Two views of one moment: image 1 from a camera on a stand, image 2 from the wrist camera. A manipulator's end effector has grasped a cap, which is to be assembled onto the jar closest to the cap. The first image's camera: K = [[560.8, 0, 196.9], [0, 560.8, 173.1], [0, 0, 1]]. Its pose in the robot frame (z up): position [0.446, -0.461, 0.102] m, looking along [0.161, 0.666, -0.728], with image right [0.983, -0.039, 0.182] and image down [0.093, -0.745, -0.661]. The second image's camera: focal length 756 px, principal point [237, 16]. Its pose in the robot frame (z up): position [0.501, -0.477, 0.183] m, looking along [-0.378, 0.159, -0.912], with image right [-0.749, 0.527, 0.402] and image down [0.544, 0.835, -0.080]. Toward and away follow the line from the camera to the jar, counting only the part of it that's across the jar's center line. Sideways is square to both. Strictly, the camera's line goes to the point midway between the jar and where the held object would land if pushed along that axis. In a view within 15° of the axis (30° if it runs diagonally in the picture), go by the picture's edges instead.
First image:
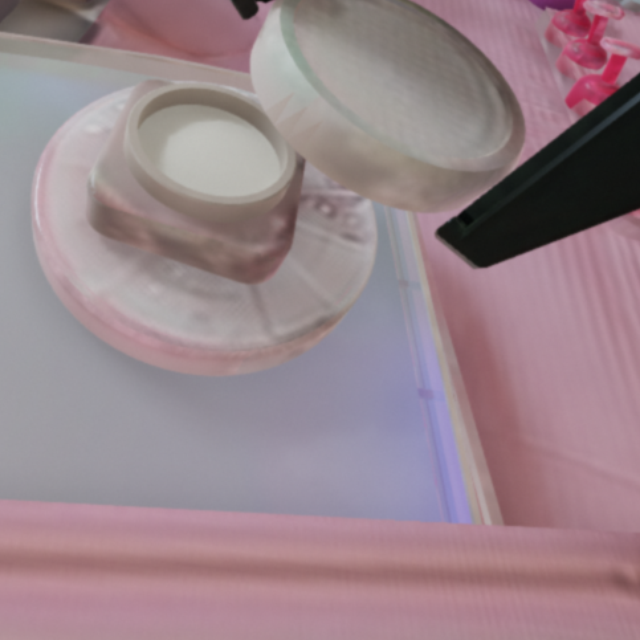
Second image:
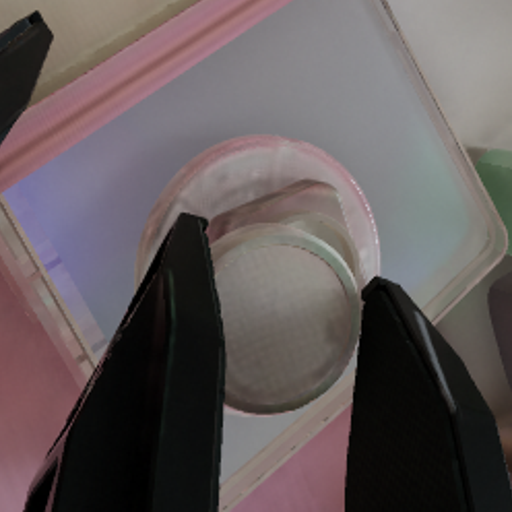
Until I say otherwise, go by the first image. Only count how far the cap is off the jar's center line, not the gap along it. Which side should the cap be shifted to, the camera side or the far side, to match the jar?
The far side, 3.4 mm.

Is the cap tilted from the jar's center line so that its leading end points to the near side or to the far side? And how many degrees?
Far side, 1°

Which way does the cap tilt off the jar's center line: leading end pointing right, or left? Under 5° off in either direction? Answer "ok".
Left
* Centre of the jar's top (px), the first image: [212, 137]
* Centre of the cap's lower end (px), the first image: [371, 103]
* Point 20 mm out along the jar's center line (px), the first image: [245, 21]
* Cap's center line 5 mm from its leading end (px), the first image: [395, 73]
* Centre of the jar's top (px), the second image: [306, 274]
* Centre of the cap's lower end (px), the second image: [263, 311]
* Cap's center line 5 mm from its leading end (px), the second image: [272, 321]
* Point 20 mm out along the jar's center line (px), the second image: [360, 300]
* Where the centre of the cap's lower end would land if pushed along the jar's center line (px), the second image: [224, 286]
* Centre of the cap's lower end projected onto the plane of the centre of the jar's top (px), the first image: [320, 198]

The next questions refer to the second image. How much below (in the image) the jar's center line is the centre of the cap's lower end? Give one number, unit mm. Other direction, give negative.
9.4

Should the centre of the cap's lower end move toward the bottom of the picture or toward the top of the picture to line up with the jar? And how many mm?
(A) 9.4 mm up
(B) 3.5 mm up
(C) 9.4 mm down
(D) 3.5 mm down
A

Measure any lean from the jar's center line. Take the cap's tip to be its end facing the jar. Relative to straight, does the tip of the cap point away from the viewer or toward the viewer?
away

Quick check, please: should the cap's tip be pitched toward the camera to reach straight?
Yes
